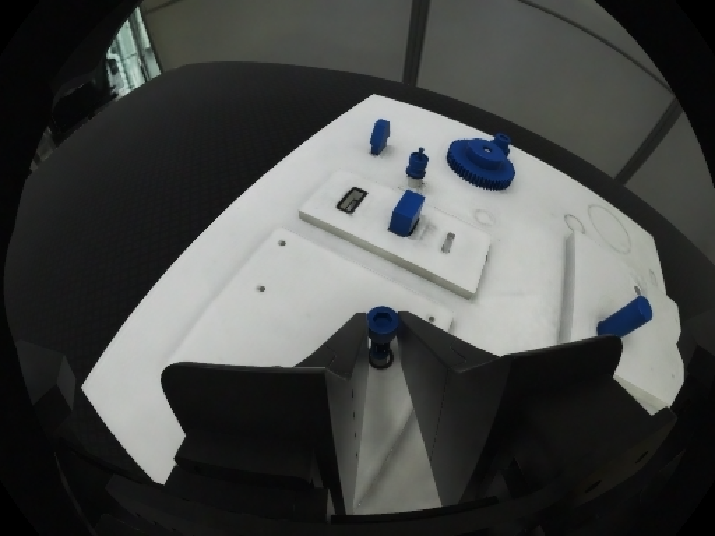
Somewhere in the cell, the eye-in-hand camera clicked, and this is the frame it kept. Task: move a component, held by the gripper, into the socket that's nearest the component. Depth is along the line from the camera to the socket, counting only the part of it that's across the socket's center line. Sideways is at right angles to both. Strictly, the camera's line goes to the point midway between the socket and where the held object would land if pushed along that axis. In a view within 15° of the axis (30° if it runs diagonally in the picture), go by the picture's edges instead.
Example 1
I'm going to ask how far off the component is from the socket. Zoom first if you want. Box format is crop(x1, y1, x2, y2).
crop(320, 250, 460, 390)
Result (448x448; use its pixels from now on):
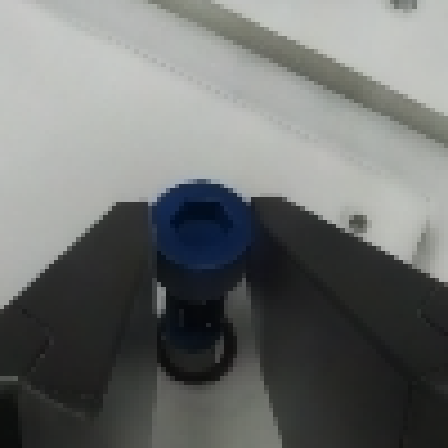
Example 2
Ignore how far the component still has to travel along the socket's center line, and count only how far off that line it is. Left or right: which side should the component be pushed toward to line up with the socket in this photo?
right
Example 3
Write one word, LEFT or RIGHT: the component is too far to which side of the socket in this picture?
LEFT
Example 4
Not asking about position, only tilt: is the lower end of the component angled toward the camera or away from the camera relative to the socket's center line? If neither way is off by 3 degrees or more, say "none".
toward
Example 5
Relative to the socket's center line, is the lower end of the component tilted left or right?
right
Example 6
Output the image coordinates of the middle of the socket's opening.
[194, 342]
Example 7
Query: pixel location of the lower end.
[192, 328]
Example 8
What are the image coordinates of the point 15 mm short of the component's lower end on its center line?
[197, 277]
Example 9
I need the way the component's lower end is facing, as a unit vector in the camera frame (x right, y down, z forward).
[0.03, 0.68, 0.73]
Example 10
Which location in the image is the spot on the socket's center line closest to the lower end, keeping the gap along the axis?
[195, 339]
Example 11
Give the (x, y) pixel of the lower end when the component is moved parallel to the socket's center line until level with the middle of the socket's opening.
[191, 331]
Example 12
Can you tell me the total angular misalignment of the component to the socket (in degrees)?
12 degrees
